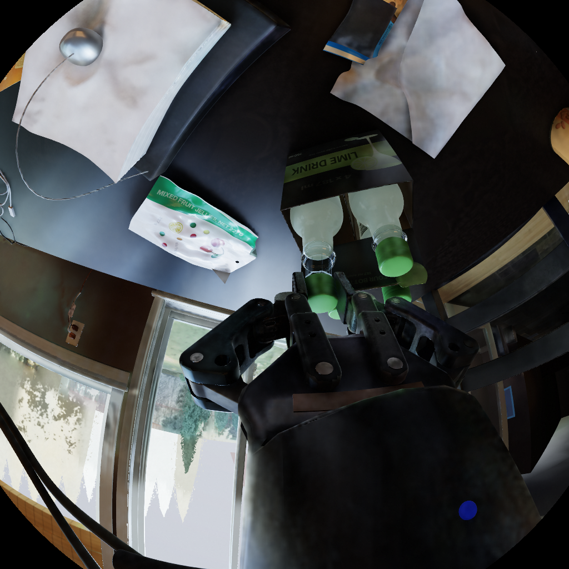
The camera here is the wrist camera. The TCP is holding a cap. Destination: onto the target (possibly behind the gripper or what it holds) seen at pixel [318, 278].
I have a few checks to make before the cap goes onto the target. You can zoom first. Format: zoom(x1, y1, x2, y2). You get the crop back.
zoom(260, 240, 360, 340)
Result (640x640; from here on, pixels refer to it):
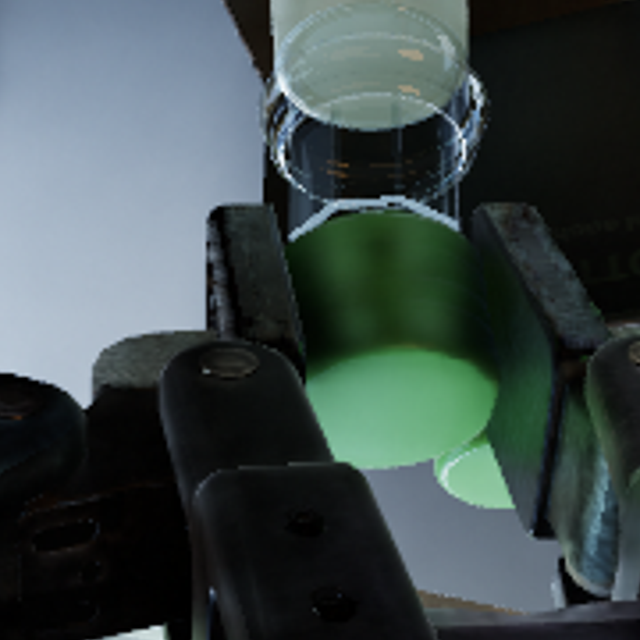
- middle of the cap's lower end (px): [372, 281]
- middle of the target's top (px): [377, 248]
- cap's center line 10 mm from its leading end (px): [381, 353]
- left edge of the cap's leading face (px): [260, 291]
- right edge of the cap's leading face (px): [484, 270]
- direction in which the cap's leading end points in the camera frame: [-0.01, -0.79, 0.62]
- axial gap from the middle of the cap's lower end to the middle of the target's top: 4.5 mm
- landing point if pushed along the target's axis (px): [371, 248]
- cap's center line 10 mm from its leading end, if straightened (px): [374, 357]
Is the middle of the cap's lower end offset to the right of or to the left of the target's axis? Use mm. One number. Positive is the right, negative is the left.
-0.6
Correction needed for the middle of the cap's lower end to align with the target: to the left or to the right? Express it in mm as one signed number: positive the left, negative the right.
-0.6
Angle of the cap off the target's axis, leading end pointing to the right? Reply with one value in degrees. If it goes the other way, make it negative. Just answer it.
-5
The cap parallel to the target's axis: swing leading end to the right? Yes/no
yes
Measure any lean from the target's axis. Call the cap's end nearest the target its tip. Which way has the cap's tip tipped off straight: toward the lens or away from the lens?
Away from the lens, by 4°.
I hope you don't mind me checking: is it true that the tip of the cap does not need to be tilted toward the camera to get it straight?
No
